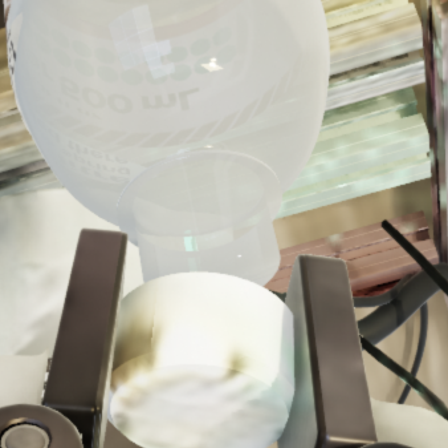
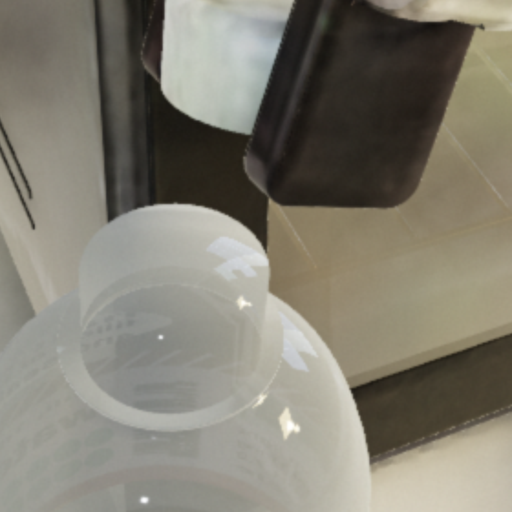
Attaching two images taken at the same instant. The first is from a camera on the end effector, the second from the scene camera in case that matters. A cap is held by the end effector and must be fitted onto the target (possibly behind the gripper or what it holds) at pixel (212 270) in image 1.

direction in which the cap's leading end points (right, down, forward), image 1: [0.04, -0.78, 0.62]
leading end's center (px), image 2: (269, 89)

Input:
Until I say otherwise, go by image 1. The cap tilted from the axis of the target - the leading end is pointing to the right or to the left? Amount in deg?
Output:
11° right
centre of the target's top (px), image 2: (175, 269)
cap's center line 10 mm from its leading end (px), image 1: (200, 391)

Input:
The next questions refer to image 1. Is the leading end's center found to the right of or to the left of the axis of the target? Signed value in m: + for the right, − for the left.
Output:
-0.003

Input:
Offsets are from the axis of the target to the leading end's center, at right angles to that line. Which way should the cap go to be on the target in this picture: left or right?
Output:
right
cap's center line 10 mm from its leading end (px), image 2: (277, 16)

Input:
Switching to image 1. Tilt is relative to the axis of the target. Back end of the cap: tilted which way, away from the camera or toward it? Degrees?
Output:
Toward the camera, 10°

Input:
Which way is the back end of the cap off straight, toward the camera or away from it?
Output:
Toward the camera, by 10°.
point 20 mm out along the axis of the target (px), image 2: (180, 155)

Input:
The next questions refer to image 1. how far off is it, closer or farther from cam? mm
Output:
closer, 16 mm

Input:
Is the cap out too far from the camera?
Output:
No
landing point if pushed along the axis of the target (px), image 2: (258, 204)
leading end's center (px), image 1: (204, 334)
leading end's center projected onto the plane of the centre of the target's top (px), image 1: (183, 220)

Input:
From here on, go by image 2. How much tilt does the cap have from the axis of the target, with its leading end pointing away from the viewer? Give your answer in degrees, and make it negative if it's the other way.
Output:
-15

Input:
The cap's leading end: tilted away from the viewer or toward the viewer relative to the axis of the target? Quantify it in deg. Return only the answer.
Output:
15° toward
